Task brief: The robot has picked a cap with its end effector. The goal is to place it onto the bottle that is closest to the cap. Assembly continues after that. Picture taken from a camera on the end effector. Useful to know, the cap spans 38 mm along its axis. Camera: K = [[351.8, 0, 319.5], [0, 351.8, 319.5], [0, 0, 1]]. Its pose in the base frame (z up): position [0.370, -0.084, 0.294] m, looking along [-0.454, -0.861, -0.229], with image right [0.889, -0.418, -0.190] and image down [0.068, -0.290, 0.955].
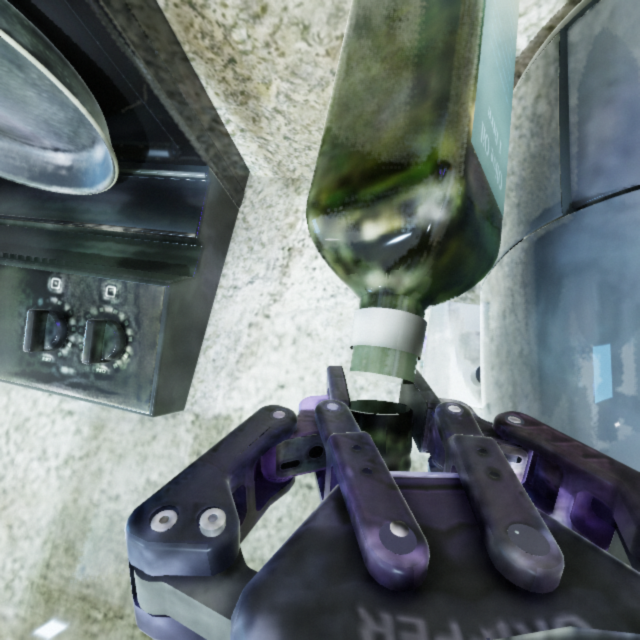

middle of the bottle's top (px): (381, 378)
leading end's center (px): (376, 406)
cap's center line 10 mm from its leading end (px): (375, 429)
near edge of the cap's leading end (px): (376, 414)
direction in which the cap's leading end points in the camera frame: [0.04, -1.00, 0.03]
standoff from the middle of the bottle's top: 11.8 mm
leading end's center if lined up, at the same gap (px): (376, 406)
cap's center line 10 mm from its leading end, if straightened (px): (372, 430)
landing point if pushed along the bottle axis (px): (380, 379)
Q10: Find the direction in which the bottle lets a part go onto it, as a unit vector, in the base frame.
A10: [0.00, 0.00, -1.00]
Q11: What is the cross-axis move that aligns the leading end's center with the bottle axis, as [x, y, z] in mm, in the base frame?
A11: [1.8, 5.5, 0.0]
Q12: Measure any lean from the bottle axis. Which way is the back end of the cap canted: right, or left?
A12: It's canted right.
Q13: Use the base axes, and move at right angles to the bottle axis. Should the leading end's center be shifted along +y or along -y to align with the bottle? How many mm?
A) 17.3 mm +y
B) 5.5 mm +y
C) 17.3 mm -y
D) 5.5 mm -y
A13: B
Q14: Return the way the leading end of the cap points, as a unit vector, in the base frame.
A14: [-0.05, 0.25, -0.97]
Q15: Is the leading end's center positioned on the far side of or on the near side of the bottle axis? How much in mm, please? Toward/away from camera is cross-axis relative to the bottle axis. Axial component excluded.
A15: Hard to tell from this view: probably between 2.0 mm to the far side and 20.0 mm to the far side. A closer look or another angle would help.
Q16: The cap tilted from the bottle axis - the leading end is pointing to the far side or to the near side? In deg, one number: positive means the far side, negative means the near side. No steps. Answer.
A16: -13
